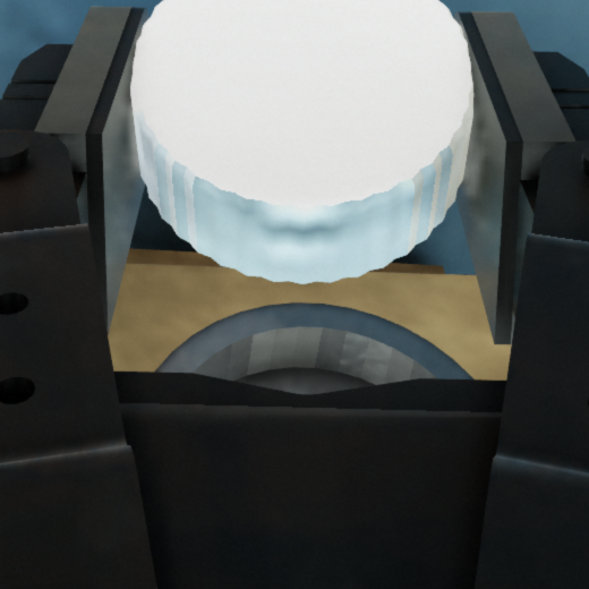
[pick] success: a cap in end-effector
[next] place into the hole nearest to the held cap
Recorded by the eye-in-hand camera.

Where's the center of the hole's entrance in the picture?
[327, 467]
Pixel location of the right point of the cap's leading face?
[465, 164]
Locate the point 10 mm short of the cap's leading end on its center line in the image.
[301, 83]
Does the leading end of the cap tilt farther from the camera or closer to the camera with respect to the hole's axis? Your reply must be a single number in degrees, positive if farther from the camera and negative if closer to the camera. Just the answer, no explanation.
+12
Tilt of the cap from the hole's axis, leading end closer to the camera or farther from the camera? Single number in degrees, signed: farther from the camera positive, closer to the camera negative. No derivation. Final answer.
+12
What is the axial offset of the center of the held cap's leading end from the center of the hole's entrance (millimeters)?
40.0 mm
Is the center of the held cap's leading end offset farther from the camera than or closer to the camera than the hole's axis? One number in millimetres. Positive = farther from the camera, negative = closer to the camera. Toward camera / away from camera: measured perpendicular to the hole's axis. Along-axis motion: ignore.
+13.6
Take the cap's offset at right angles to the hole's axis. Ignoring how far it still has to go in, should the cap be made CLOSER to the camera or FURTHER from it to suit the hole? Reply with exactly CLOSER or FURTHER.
CLOSER
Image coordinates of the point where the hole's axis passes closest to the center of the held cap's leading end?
[377, 240]
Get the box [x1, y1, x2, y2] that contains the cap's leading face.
[137, 14, 465, 285]
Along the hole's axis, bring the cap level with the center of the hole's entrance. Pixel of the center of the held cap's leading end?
[263, 358]
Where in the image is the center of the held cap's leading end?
[300, 137]
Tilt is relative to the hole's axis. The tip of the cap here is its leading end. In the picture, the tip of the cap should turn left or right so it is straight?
left
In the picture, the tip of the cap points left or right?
right
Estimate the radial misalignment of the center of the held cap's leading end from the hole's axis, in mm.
17.3 mm
